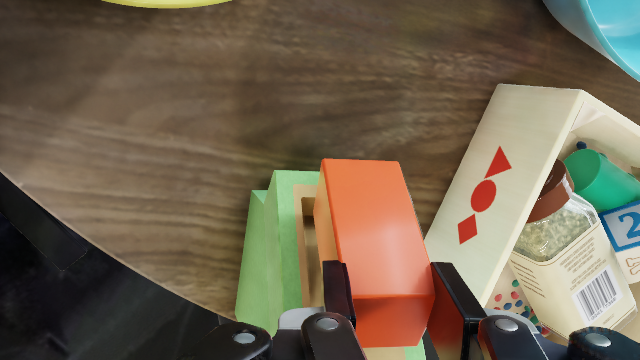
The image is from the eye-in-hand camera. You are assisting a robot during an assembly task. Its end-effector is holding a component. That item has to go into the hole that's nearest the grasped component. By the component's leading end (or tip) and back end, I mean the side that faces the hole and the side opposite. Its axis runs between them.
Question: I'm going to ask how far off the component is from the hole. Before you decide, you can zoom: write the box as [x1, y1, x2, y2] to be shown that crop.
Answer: [240, 120, 480, 360]
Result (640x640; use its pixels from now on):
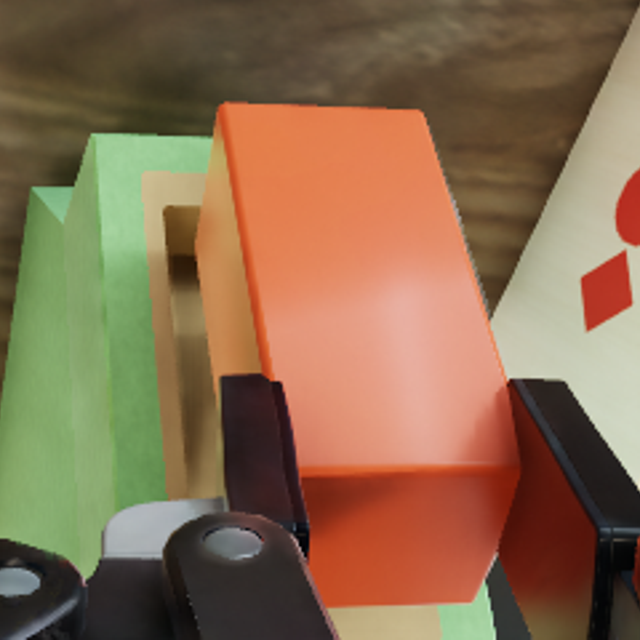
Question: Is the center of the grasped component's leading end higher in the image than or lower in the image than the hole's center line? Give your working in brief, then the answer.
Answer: Leading end at (321, 409), hole at (282, 393)
Gap along the axis ≈ 9.8 mm
Pushed straight in, it lands at (301, 434)
Its miss has a component of 39.3 px toward the bottom of the picture
Scale that way ≈ 6.65 px/mm
Offset = 39.3 / 6.65 = 5.9 mm
Answer: Lower
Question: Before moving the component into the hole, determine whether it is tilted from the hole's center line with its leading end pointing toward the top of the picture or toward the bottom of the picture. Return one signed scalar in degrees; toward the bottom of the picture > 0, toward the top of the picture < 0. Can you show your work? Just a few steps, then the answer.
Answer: Leading end at (321, 409)
20 mm back along its center line: (352, 314)
If it were straight, that would be at (367, 352)
The difference has a component of 39.1 px toward the top of the picture
At about 7.33 px/mm, that's 39.1 / 7.33 = 5.3 mm
Its back end leans asin(5.3 / 20) = 15° that way, so its leading end points toward the bottom of the picture
Answer: 15
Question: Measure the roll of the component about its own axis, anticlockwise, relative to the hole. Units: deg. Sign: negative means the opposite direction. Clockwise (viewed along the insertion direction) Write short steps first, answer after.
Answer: Across its leading end, its midline runs from (215, 409) to (423, 409)
Matched to the hole, that would run from (216, 413) to (422, 406)
So it's rolled about 2° clockwise
Answer: -2
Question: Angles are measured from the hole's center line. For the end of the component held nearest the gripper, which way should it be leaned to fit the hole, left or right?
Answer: right
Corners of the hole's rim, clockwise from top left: (162, 205), (353, 210), (416, 602), (198, 612)
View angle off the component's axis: 39°
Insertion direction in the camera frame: [-0.23, 0.50, 0.84]
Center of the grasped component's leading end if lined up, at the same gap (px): (301, 367)
